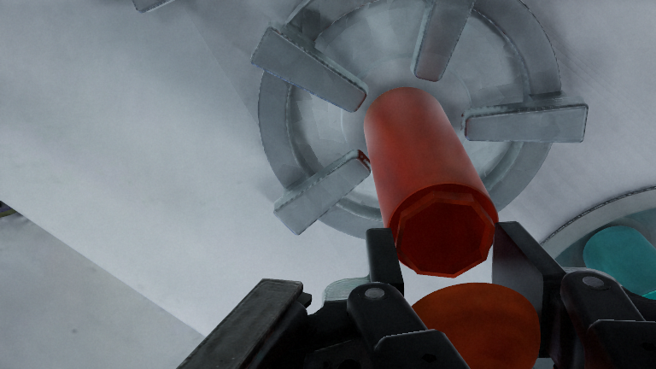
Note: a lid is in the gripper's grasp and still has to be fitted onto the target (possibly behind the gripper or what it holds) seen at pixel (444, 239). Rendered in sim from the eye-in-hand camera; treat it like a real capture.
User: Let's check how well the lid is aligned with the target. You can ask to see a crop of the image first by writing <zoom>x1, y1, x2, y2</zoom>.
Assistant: <zoom>320, 89, 600, 369</zoom>
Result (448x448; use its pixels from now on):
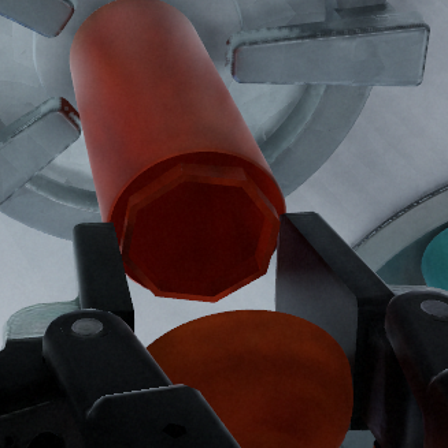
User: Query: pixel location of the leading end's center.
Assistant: (232, 393)
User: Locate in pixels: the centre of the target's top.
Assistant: (199, 240)
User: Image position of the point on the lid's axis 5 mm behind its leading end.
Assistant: (239, 418)
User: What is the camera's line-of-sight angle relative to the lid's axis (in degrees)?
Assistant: 48 deg
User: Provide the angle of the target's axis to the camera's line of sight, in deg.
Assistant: 35 deg
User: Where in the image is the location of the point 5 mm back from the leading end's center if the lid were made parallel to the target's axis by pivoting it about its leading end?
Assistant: (238, 417)
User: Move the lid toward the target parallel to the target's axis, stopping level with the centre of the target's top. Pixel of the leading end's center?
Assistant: (201, 260)
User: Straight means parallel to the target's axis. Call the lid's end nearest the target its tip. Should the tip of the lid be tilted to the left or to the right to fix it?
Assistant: The tip should be tilted to the right.
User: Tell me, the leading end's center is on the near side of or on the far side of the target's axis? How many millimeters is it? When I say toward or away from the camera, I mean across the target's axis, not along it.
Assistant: Far side, 4.4 mm
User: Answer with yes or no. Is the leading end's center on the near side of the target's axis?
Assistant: No
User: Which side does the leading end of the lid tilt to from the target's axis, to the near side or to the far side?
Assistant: Near side
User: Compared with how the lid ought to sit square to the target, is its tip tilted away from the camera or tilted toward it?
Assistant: Toward it
